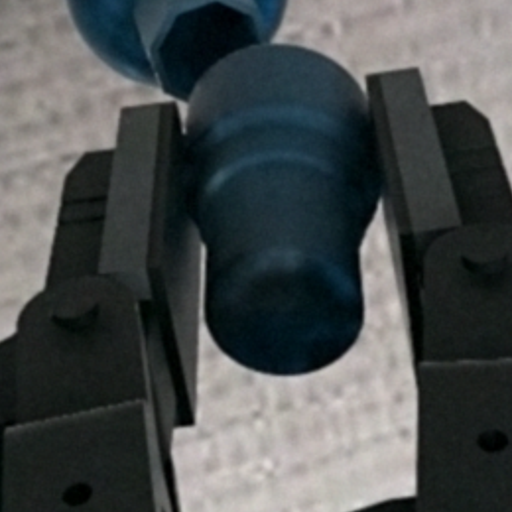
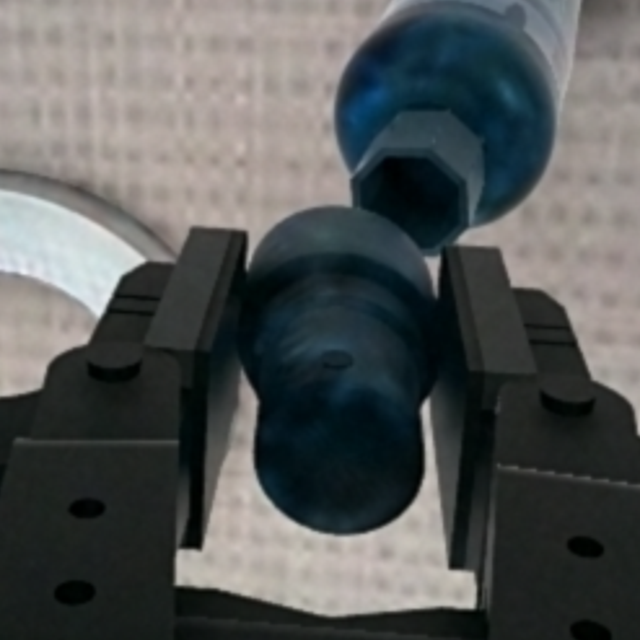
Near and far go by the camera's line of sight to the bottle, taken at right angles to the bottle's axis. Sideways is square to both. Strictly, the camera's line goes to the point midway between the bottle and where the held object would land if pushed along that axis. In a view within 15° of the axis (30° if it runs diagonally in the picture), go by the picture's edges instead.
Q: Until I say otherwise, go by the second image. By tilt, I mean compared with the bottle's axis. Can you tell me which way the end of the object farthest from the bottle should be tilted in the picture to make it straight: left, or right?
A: Left

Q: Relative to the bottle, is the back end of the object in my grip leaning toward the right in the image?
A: Yes

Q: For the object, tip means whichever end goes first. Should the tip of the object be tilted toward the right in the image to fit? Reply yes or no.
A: yes

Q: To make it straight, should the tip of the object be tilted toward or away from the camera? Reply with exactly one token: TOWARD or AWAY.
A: TOWARD

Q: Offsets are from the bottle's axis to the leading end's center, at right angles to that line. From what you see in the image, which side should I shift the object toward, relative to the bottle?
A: The right
